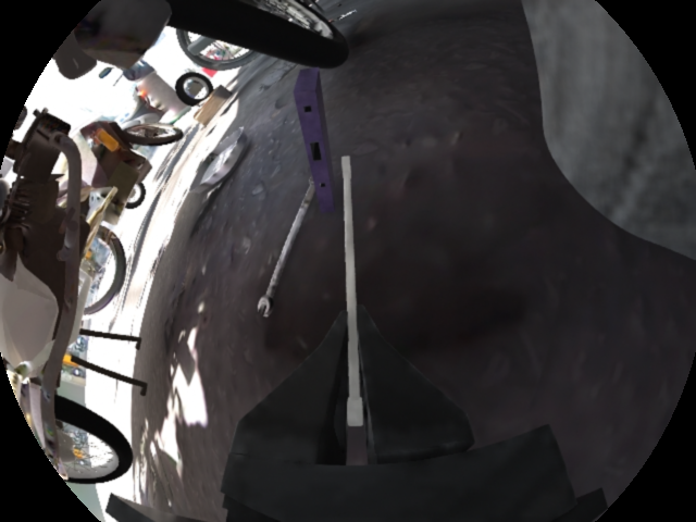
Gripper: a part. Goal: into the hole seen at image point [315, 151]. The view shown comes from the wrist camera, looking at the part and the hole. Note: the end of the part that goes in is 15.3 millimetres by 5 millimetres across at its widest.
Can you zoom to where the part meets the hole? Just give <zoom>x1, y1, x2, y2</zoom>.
<zoom>280, 110, 400, 230</zoom>
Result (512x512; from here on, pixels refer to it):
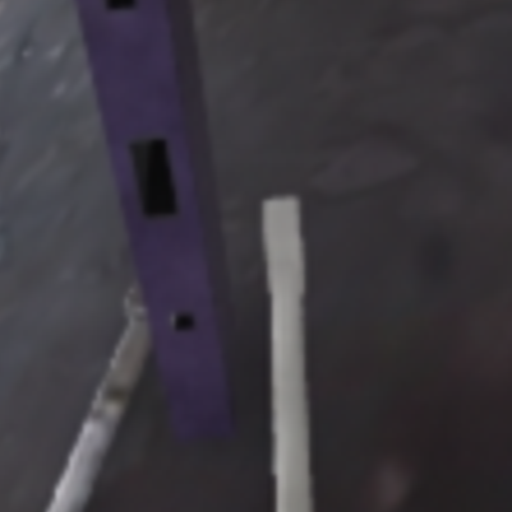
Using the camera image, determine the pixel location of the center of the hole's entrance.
(154, 179)
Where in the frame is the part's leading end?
(283, 217)
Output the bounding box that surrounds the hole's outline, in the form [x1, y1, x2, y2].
[129, 139, 178, 217]
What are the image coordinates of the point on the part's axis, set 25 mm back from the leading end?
(287, 326)
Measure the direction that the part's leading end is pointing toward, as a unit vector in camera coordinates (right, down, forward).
[-0.03, -0.89, 0.46]
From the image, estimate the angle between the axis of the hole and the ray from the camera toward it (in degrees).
39°
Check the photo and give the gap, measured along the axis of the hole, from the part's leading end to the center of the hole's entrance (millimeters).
6 mm
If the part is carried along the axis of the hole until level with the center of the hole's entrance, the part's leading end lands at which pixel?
(281, 193)
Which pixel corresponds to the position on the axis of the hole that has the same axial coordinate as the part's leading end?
(152, 202)
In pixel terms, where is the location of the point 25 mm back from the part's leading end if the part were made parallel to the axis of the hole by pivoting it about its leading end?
(290, 330)
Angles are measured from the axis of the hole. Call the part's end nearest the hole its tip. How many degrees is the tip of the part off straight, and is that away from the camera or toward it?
2°, away from the camera
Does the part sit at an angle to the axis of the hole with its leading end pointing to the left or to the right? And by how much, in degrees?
Right, 1°
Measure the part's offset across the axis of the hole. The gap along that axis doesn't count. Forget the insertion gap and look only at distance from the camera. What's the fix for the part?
Move it toward the camera.
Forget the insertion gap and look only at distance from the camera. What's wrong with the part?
Too far from the camera.
